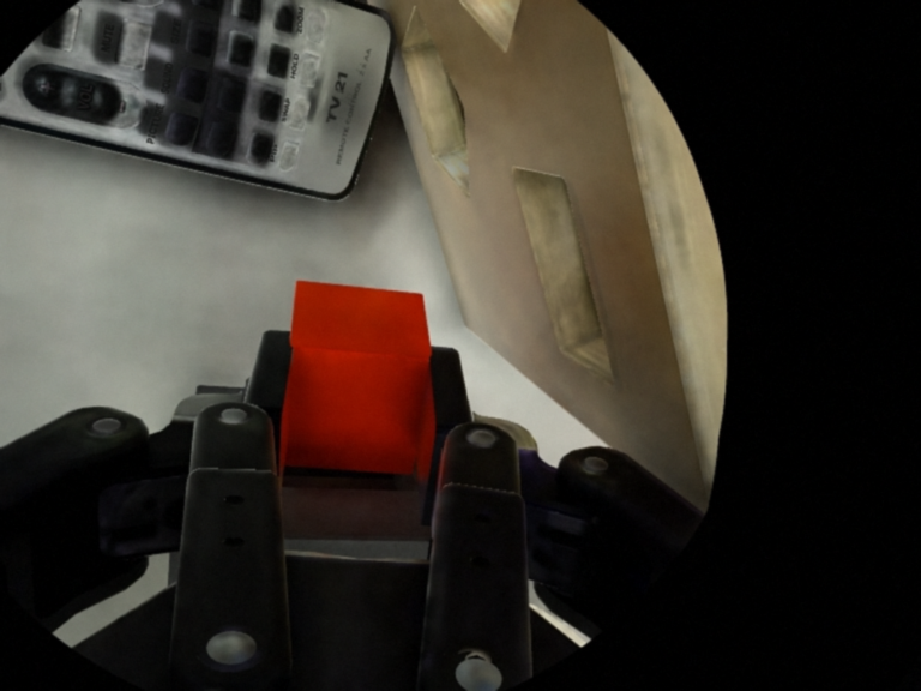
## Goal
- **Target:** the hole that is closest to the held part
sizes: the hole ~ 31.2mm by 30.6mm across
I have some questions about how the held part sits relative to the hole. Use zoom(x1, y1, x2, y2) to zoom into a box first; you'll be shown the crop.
zoom(180, 220, 510, 550)
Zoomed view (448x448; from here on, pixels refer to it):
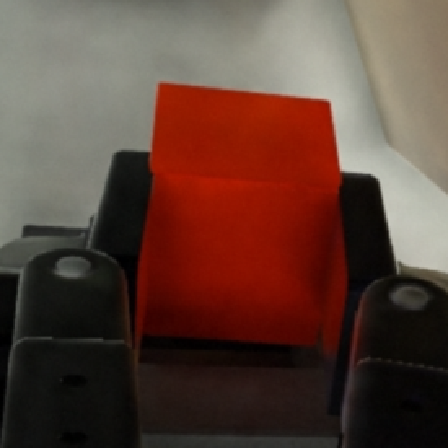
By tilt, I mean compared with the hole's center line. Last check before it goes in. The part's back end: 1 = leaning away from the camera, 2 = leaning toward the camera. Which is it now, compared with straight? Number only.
2
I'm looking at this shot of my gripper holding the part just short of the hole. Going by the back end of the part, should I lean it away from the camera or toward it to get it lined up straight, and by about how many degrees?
Away from the camera, 17°
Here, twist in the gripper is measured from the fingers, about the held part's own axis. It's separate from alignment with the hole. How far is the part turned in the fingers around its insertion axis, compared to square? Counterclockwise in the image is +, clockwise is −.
2°
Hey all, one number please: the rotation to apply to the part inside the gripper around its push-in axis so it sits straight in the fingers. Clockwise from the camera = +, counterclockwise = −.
2°
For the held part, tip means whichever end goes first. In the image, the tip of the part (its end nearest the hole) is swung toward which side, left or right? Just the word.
left
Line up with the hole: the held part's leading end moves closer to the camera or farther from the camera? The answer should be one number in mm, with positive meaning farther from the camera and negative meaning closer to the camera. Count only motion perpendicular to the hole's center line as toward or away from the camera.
2.7
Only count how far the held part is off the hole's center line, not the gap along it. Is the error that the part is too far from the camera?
No
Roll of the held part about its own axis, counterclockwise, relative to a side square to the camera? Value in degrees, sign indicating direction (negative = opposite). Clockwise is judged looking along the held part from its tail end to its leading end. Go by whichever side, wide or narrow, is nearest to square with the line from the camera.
5
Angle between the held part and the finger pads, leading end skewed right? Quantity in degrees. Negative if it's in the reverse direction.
-2
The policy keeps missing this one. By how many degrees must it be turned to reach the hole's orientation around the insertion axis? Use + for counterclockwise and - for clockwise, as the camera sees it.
4°
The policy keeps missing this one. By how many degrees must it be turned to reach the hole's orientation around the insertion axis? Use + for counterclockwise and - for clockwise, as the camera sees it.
4°
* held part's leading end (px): (226, 286)
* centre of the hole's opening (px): (222, 330)
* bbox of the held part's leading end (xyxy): [133, 230, 315, 348]
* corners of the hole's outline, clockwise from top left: (129, 294), (295, 301), (326, 369), (135, 363)
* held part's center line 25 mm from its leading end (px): (244, 159)
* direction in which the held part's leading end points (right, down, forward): [-0.18, 0.85, 0.49]
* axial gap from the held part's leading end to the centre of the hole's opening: 8.9 mm
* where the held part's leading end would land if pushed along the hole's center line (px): (220, 335)
